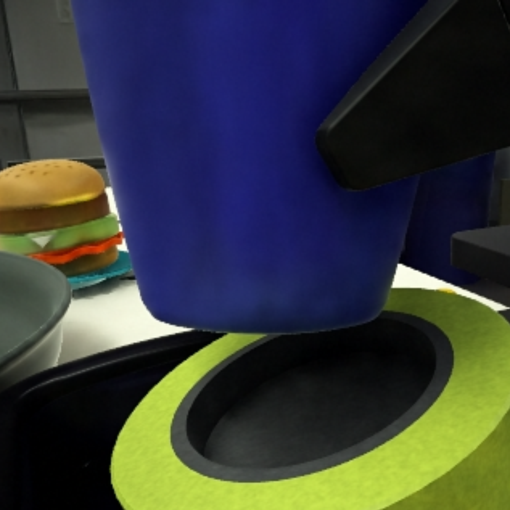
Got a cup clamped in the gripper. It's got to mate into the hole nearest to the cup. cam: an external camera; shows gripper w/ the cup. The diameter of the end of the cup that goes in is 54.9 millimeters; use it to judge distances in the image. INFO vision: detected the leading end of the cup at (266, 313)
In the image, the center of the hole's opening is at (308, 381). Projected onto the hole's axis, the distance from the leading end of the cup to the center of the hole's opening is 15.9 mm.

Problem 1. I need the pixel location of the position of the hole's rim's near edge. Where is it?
(336, 453)
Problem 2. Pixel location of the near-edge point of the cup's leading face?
(283, 337)
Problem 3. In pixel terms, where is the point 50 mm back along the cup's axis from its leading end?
(266, 70)
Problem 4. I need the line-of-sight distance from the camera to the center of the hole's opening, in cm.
13.9 cm
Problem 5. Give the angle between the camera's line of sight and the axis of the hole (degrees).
61.1°
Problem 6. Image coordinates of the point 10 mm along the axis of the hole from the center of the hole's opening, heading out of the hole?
(294, 341)
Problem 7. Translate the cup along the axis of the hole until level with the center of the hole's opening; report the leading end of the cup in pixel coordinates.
(289, 375)
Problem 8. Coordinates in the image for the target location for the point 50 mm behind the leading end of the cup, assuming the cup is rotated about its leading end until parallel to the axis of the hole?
(180, 78)
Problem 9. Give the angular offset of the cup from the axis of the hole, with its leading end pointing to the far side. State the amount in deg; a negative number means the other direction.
-11.3
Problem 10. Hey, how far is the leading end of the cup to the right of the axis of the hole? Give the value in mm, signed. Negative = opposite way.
-3
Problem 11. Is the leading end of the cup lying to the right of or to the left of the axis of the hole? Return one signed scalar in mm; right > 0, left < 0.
-3
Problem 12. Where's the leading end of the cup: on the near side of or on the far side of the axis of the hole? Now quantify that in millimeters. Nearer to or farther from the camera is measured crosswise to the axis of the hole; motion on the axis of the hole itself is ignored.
far side, 6 mm
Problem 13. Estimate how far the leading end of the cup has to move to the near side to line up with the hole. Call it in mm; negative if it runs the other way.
6
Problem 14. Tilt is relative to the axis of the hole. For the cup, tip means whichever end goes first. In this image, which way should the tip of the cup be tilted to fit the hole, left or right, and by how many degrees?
Right, 19.7 degrees
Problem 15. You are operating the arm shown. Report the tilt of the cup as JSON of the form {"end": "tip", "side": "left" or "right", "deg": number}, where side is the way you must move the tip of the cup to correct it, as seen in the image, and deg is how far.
{"end": "tip", "side": "right", "deg": 19.7}
